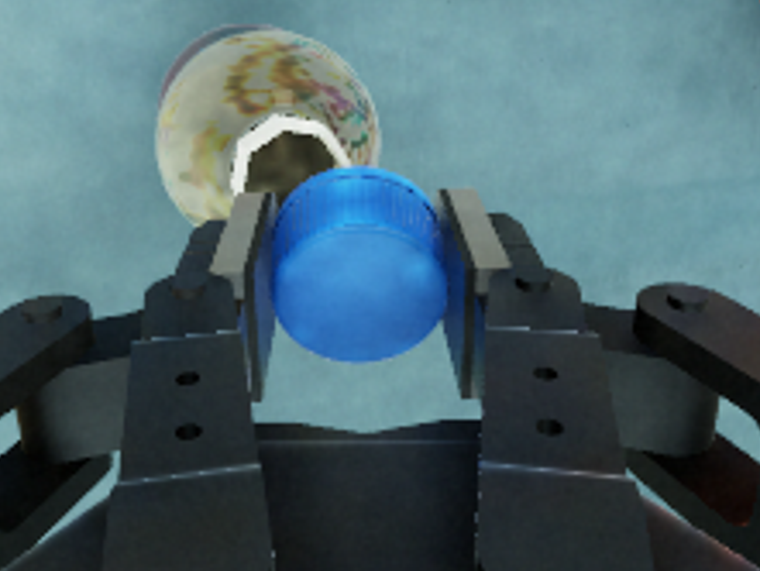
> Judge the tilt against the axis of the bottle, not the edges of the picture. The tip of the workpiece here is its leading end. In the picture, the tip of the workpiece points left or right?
right
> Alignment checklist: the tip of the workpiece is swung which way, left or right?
right
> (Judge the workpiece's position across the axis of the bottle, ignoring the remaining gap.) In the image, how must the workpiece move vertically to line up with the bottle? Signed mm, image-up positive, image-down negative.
+7 mm
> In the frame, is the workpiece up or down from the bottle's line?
It's down from the line in the frame.
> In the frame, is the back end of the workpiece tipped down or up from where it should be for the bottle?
down
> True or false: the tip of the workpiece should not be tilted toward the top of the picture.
True
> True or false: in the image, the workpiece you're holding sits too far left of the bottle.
False
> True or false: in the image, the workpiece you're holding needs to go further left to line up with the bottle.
True
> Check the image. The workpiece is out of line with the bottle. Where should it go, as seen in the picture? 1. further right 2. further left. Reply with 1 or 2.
2
